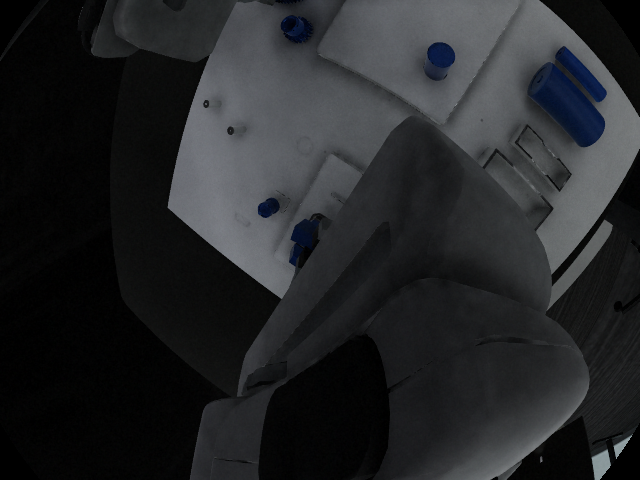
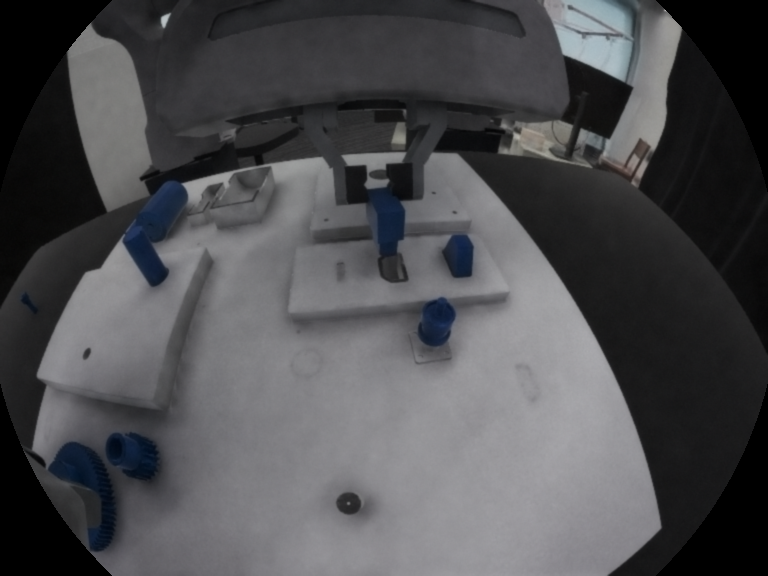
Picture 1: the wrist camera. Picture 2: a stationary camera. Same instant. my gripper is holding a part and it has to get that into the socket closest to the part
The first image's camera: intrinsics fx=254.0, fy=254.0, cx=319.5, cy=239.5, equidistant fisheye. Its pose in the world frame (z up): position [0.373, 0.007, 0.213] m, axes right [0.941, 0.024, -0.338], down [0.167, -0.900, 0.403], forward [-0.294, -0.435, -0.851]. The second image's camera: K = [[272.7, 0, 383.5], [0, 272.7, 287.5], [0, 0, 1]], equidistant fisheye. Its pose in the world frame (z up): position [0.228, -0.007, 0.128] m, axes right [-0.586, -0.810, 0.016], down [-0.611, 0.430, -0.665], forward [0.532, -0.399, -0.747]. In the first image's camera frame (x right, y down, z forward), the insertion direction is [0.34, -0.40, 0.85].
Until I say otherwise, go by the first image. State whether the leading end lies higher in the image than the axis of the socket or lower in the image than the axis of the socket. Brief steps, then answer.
Leading end at [320, 226], socket at [322, 224]
Gap along the axis ≈ 15.0 mm
Pushed straight in, it lands at [326, 220]
Its miss has a component of 4.2 px up in the image
Scale that way ≈ 1.12 px/mm
Offset = 4.2 / 1.12 = 3.8 mm
So: higher

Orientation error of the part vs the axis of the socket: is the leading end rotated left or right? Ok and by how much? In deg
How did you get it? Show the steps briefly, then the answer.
Leading end at [320, 226]
20 mm back along its center line: [309, 236]
If it were straight, that would be at [310, 236]
The difference has a component of 1.0 px left
At about 1.32 px/mm, that's 1.0 / 1.32 = 0.8 mm
Its back end leans asin(0.8 / 20) = 2° that way, so its leading end points right
So: right, 2°
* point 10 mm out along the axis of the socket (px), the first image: [318, 228]
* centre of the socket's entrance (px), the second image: [392, 266]
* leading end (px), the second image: [383, 245]
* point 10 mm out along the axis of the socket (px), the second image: [392, 252]
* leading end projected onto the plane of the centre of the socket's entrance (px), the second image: [383, 266]
